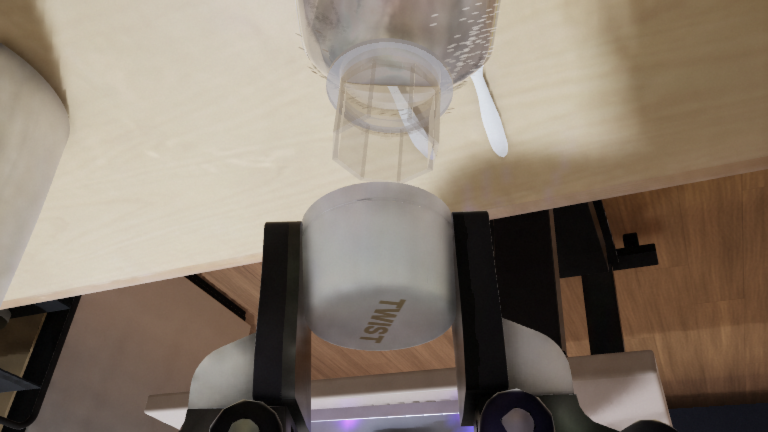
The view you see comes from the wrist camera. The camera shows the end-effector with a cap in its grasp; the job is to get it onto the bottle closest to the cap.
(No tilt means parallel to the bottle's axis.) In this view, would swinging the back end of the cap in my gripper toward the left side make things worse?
No

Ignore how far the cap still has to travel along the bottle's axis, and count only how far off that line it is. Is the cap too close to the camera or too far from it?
Too close

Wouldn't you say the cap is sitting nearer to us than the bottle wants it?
Yes

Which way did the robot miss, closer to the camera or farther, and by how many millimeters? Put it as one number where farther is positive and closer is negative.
-5 mm
